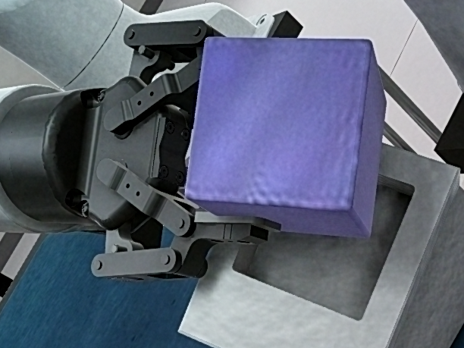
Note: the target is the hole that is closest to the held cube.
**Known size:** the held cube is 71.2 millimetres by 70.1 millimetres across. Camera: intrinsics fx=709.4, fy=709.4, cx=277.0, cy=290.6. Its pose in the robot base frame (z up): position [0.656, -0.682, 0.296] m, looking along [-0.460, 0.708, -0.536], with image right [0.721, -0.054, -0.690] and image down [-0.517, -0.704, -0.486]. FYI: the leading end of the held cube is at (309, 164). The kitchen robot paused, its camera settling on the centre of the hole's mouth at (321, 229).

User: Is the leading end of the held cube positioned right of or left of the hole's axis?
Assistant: left
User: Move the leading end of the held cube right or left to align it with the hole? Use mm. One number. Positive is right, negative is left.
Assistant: 5.7
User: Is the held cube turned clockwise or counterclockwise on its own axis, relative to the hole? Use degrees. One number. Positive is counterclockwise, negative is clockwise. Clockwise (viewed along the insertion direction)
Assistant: 15.4
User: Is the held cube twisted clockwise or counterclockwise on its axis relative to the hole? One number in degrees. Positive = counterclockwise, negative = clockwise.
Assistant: 15.4
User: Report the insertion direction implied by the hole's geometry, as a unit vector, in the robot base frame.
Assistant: [-0.32, 0.61, -0.72]
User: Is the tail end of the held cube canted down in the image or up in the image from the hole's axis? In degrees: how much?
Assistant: down, 0.5 degrees
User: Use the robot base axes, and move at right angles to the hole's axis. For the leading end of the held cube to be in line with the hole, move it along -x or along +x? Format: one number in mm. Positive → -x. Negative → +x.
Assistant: 10.9
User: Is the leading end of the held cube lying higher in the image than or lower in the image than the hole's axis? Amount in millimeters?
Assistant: higher, 32.8 mm
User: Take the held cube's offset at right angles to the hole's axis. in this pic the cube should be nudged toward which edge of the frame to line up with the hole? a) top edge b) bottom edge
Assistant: b
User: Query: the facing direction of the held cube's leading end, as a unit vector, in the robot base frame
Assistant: [-0.32, 0.62, -0.72]
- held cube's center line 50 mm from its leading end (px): (287, 136)
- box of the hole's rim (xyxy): [230, 140, 416, 322]
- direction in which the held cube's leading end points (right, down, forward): [0.23, 0.08, 0.97]
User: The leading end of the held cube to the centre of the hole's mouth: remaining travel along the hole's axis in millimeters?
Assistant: Unclear when looking along the axis: probably 0 to 16 mm. A look from the side would settle it.
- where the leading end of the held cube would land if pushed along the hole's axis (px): (309, 165)
